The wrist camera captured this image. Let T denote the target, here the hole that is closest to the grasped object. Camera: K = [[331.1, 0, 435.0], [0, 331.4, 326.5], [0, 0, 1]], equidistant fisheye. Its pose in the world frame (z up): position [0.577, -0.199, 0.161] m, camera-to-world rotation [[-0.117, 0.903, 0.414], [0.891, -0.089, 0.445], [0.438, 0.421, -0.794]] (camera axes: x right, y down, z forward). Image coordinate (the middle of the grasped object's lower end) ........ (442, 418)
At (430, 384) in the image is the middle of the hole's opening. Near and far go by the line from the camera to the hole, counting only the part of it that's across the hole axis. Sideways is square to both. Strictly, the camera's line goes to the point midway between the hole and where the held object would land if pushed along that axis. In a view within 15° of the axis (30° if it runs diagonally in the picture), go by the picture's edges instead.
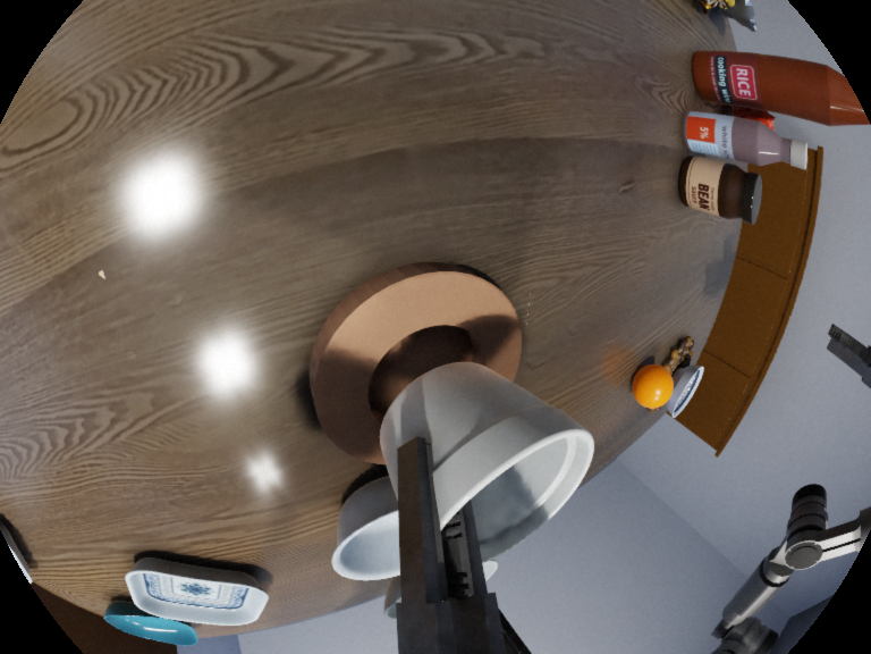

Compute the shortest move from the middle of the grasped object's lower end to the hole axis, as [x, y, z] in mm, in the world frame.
[-0.5, 7.4, 0.0]
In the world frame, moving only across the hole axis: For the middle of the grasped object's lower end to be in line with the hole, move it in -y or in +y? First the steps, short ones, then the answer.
Move right ≈ 6.3 mm, along [-0.57, 0.82, 0.00]
Move away from the camera ≈ 3.8 mm, along [0.82, 0.57, 0.00]
y: 6.3 × 0.82 + 3.8 × 0.57 = 7.3 mm
So: +y
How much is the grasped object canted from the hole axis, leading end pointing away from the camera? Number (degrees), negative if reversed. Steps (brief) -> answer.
If it were straight, the grasped object would be seen about 50° from end-on
It's seen about 50° from end-on
Its back end leans 50 - 50 = 0°
So: 0
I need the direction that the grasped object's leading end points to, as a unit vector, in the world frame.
[0.02, -0.02, -1.00]
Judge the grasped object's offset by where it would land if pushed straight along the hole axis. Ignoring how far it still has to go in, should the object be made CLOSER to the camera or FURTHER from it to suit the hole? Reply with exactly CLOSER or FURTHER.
FURTHER
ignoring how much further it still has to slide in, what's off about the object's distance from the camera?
it's too close
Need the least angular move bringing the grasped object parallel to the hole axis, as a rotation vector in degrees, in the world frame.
[1, 1, 0]
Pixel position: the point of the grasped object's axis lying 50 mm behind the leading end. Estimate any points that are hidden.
(497, 486)
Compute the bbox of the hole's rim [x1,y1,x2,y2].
[368, 325, 485, 433]
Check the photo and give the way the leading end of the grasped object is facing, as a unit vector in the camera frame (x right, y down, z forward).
[-0.46, -0.41, 0.79]
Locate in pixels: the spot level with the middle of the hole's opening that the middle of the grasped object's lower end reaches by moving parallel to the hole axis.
(419, 386)
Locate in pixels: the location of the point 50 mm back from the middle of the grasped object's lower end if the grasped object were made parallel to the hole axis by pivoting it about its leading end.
(495, 488)
